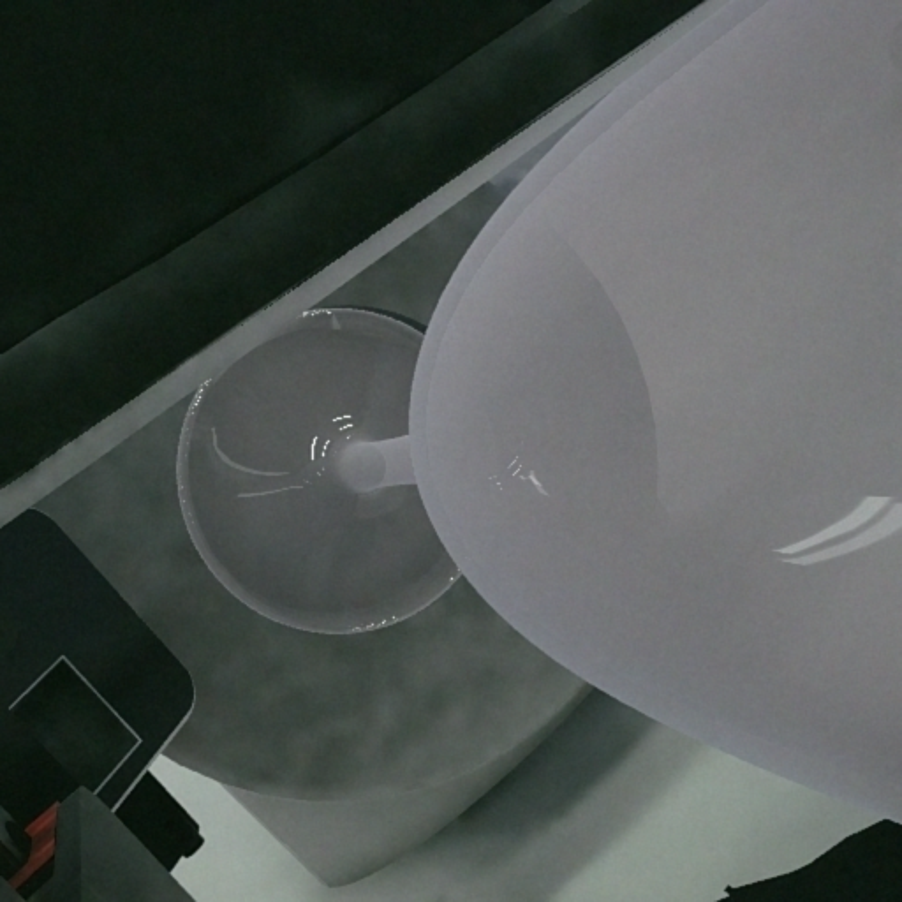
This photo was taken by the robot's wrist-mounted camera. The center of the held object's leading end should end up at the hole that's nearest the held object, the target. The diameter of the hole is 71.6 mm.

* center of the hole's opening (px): (354, 466)
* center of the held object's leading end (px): (341, 470)
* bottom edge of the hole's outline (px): (354, 628)
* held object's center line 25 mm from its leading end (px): (370, 465)
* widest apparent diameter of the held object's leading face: 321 px
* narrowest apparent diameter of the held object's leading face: 313 px
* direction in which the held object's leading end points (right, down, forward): [-0.32, 0.05, 0.95]
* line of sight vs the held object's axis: 13°
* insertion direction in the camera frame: [-0.25, 0.04, 0.97]
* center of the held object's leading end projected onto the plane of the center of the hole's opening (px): (339, 470)
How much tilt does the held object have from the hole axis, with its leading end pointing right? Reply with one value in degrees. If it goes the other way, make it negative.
-4
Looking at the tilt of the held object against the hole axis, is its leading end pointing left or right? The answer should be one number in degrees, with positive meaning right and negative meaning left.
-4
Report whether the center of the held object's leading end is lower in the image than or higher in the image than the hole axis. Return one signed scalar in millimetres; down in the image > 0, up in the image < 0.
1
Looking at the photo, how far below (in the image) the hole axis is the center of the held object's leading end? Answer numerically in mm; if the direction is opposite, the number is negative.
1
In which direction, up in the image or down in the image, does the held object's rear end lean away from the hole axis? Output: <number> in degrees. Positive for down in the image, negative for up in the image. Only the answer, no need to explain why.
-1
